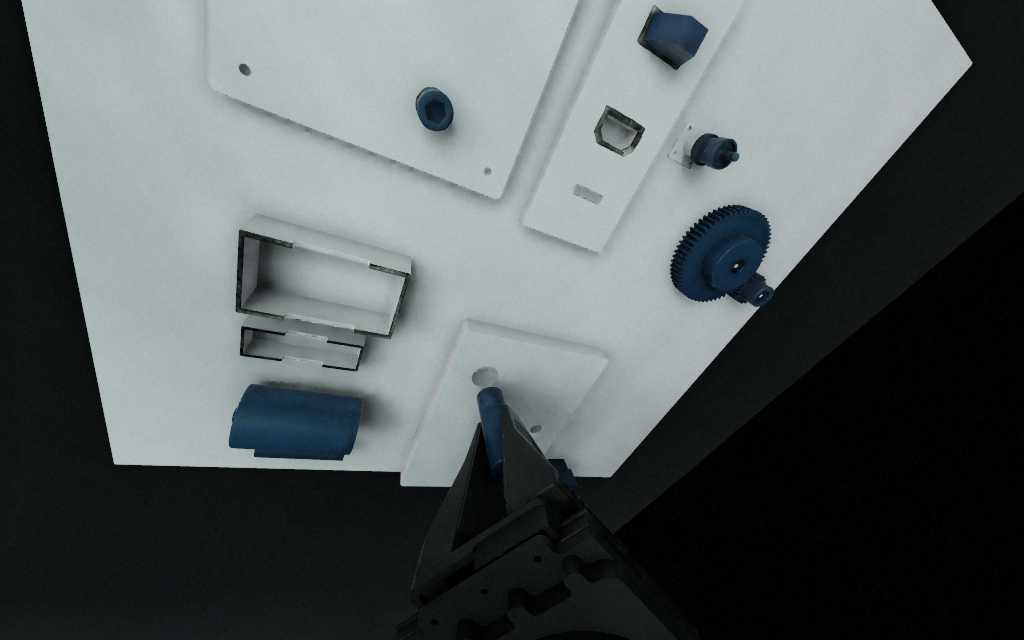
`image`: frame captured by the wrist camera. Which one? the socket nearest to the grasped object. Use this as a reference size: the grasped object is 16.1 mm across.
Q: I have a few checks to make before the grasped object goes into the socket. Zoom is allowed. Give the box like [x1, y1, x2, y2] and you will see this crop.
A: [410, 350, 540, 480]
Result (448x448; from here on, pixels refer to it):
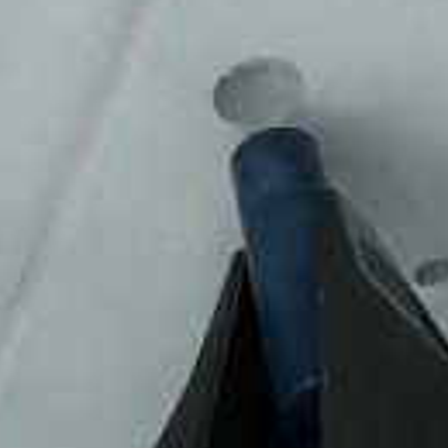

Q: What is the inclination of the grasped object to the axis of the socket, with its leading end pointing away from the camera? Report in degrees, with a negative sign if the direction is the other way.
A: 2

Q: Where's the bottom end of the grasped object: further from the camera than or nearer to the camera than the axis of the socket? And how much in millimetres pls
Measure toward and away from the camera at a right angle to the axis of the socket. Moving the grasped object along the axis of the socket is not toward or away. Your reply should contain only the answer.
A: 1.6 mm further

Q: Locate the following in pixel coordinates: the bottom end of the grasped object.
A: (274, 159)

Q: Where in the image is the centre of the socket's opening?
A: (259, 93)

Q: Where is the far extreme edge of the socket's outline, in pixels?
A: (267, 124)

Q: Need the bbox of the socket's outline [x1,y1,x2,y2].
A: [212, 57, 304, 126]

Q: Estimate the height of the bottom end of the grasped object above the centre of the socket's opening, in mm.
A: 15.1

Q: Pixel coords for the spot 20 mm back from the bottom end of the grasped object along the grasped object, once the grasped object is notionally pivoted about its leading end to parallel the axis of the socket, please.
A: (297, 250)

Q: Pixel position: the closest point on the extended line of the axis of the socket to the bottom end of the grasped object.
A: (274, 153)

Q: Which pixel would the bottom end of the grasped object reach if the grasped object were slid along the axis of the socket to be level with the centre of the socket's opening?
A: (259, 99)
